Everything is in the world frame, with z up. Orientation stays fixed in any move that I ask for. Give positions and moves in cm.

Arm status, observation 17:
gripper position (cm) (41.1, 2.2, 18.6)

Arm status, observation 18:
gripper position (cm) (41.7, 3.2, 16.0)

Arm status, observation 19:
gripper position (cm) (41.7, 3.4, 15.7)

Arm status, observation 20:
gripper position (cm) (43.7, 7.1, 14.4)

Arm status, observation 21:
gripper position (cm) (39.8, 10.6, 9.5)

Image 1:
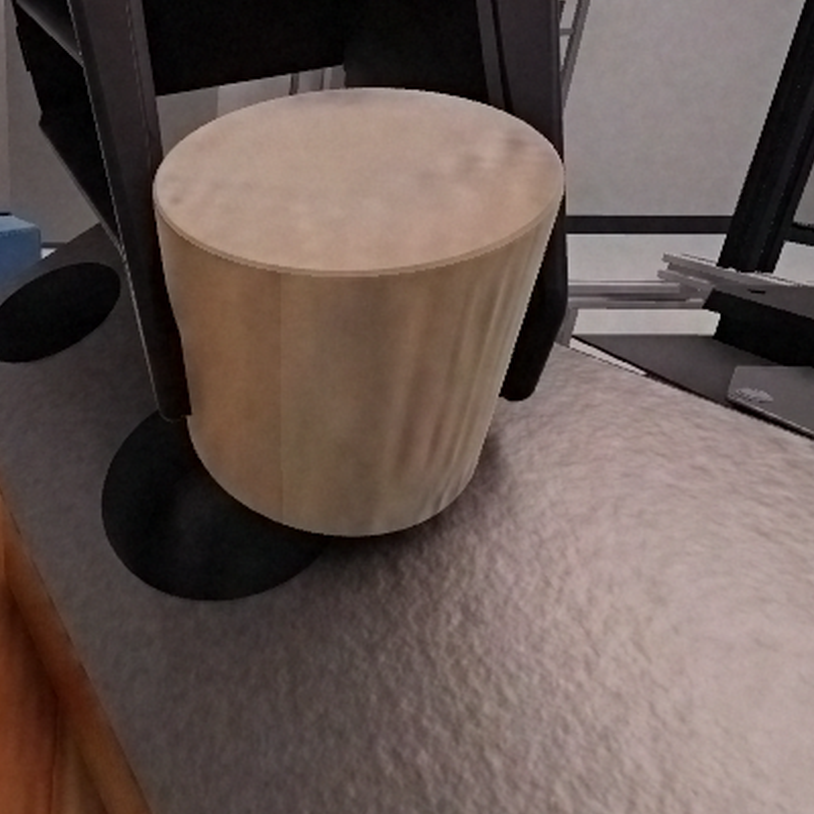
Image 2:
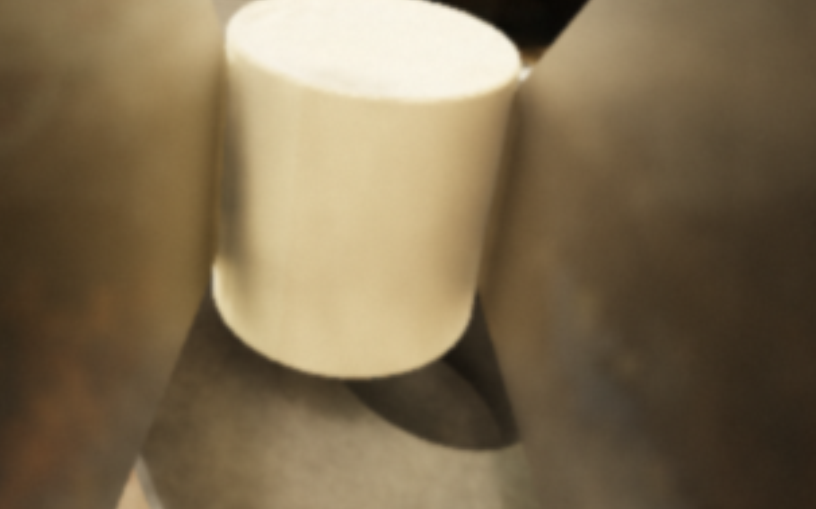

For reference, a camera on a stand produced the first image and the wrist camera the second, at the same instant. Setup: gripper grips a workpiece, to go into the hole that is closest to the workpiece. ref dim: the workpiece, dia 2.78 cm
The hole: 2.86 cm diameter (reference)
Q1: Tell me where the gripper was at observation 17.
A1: (41.1, 2.2, 18.6)
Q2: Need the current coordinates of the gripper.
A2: (39.8, 10.6, 9.5)
